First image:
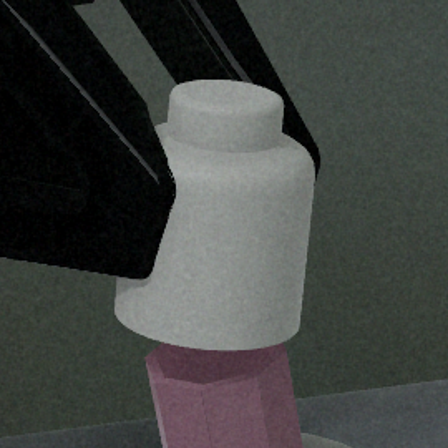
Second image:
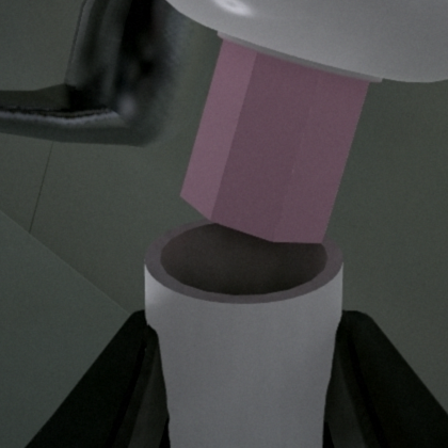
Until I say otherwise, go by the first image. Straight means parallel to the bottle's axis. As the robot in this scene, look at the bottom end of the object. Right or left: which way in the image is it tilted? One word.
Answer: left
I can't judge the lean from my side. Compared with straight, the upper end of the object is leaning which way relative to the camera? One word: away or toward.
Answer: away
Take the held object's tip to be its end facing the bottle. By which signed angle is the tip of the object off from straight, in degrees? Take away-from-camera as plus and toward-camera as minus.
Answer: -6°
